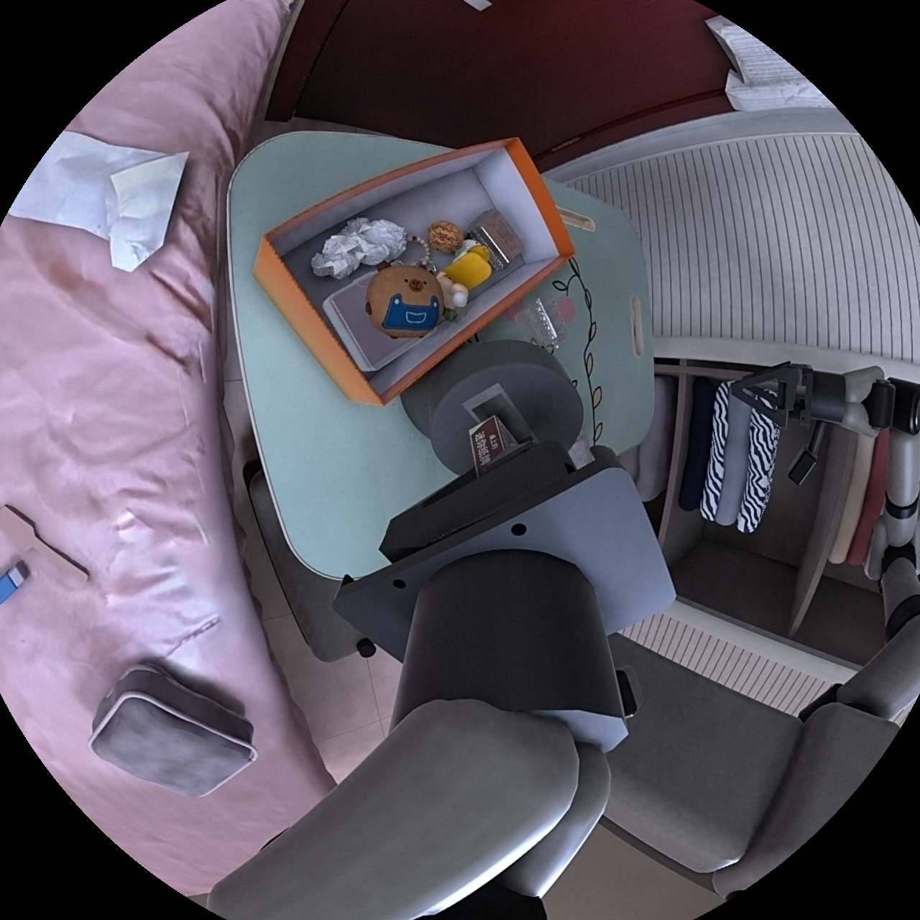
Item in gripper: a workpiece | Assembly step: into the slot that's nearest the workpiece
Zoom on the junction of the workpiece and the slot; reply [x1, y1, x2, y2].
[420, 340, 570, 490]
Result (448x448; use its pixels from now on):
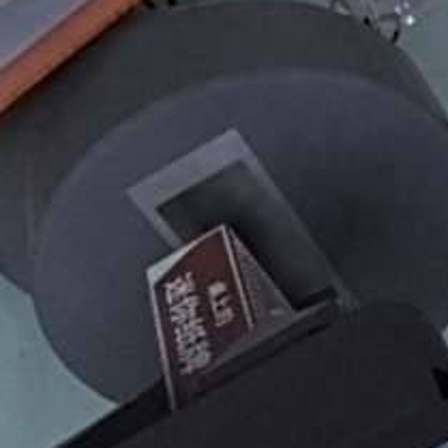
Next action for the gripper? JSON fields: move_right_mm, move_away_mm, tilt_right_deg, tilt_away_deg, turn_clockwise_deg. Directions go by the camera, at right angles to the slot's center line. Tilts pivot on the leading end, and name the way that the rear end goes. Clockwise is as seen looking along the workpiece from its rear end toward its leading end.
{"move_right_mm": 5.4, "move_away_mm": 4.5, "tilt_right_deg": -1, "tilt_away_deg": 2, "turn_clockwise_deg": 1}
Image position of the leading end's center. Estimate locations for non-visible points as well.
(259, 336)
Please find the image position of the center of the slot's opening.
(267, 274)
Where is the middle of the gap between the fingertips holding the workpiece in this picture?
(237, 373)
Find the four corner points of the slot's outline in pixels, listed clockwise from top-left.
(153, 207), (241, 157), (364, 331), (287, 370)
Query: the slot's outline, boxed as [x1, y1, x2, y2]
[153, 157, 364, 370]
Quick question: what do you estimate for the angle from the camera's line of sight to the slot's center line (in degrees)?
42.8
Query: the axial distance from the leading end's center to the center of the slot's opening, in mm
22.9
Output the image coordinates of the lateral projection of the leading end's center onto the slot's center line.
(287, 343)
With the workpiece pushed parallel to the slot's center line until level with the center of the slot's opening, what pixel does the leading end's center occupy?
(240, 266)
